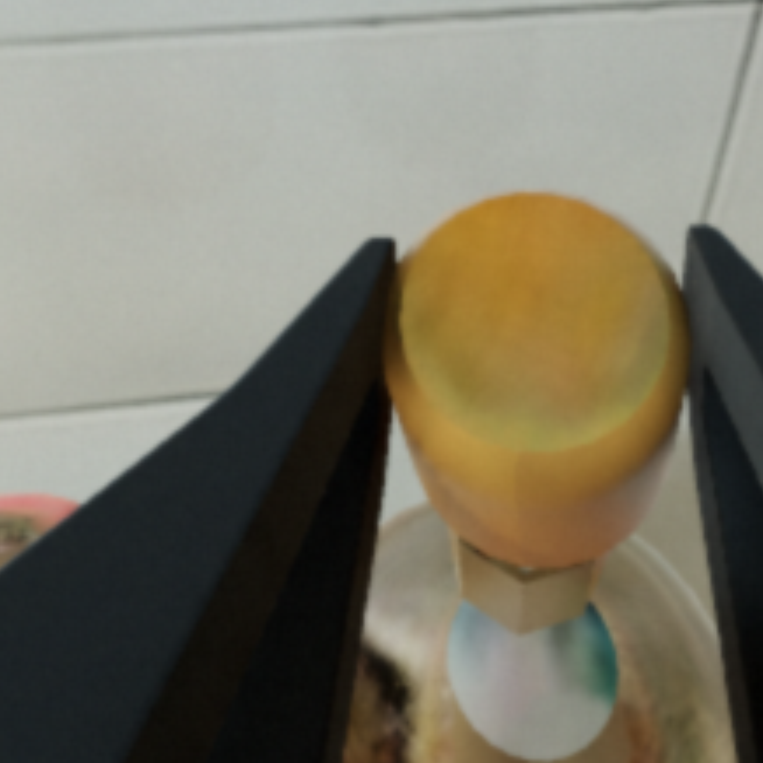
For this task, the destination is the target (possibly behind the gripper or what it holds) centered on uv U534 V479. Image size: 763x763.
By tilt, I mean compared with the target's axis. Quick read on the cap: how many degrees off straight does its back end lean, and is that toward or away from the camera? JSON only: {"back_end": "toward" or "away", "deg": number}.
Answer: {"back_end": "toward", "deg": 3}
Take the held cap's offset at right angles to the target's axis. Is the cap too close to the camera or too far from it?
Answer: Too close
